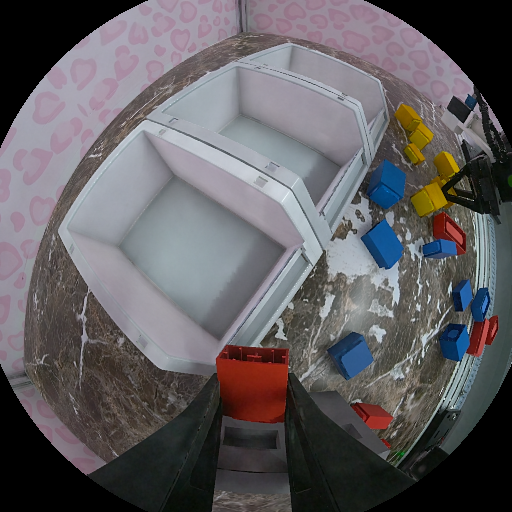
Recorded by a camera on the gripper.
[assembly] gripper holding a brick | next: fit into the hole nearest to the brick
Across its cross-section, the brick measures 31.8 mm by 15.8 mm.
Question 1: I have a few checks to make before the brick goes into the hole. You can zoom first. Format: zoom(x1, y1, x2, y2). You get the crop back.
zoom(180, 332, 360, 512)
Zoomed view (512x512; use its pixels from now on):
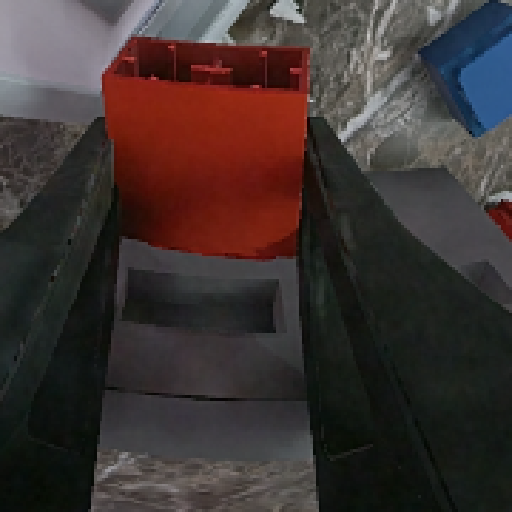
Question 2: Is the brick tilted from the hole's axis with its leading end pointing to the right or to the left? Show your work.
Leading end at (214, 238)
30 mm back along its center line: (211, 126)
If it were straight, that would be at (230, 112)
The difference has a component of 16.5 px to the left
At about 5.74 px/mm, that's 16.5 / 5.74 = 2.9 mm
Its tail end leans asin(2.9 / 30) = 6° that way, so its leading end points to the right
Answer: Right
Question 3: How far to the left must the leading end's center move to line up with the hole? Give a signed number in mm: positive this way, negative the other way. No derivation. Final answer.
0.7
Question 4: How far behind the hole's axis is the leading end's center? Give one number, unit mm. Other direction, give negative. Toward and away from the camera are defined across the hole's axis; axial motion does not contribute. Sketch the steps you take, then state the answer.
Leading end at (214, 238), hole at (202, 301)
Gap along the axis ≈ 24.8 mm
Pushed straight in, it lands at (203, 318)
Its miss has a component of 15.8 px toward the viewer
Scale that way ≈ 2.8 px/mm
Offset = 15.8 / 2.8 = 5.6 mm
Answer: -5.6
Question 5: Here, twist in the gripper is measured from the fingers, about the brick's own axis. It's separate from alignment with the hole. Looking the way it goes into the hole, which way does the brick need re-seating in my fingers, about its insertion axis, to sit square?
Counterclockwise
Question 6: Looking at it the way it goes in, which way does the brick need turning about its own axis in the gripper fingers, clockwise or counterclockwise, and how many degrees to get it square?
10° counterclockwise
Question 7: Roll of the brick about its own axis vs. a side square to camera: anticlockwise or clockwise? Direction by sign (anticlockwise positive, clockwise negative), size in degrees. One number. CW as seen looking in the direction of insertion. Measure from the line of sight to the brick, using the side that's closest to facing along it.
-11
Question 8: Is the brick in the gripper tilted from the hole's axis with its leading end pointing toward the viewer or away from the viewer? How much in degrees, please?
Away, 11 deg
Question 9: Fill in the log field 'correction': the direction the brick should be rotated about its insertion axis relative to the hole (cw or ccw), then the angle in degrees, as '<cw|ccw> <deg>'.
ccw 10
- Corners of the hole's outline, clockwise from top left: (127, 267), (278, 279), (287, 332), (114, 320)
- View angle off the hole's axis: 46 deg
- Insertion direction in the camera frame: [-0.10, 0.98, -0.18]
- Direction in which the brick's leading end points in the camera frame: [0.01, 1.00, 0.00]
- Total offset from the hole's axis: 5.7 mm
